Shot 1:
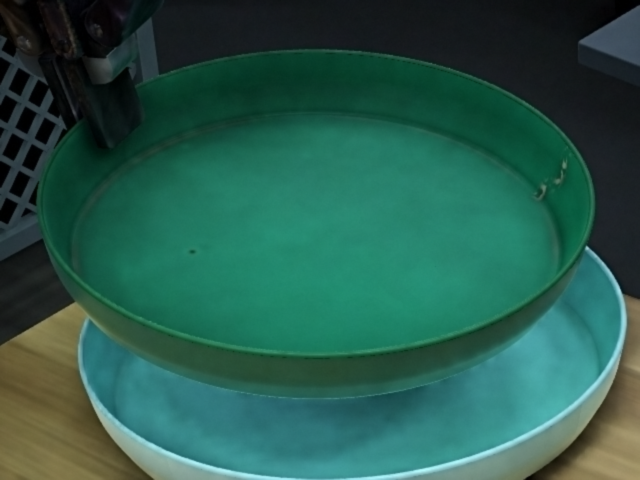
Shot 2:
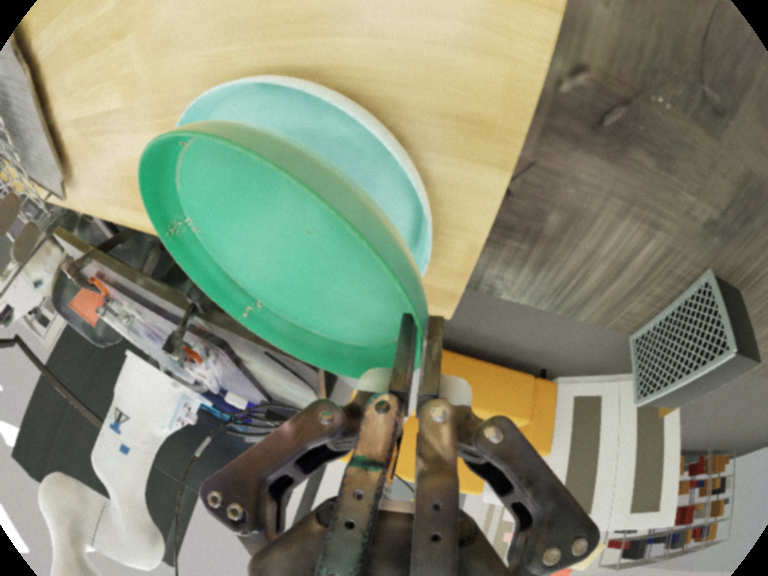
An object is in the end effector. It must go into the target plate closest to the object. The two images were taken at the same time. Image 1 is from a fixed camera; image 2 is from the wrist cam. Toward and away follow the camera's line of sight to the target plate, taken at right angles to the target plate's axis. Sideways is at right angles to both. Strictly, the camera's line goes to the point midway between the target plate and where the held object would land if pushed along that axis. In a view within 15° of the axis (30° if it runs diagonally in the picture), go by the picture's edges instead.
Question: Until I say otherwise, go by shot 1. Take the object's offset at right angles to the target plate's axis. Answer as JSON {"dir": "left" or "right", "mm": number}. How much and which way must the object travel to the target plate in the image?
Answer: {"dir": "right", "mm": 9.3}
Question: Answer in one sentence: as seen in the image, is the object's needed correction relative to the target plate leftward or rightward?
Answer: Its needed correction is rightward.
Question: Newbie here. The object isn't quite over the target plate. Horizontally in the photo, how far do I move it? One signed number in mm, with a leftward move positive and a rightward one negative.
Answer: -9.3 mm
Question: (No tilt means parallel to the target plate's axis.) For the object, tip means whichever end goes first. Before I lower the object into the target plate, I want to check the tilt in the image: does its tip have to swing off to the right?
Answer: Yes
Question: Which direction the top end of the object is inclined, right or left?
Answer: It is inclined to the right.
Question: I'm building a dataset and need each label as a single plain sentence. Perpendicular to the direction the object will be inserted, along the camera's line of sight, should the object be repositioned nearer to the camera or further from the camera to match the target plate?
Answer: It should be repositioned nearer to the camera.
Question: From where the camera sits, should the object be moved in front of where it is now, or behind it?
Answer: in front
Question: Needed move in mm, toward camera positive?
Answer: 9.5 mm
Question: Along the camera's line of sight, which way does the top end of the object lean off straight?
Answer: Toward the camera
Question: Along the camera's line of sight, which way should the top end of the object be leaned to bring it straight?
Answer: Away from the camera
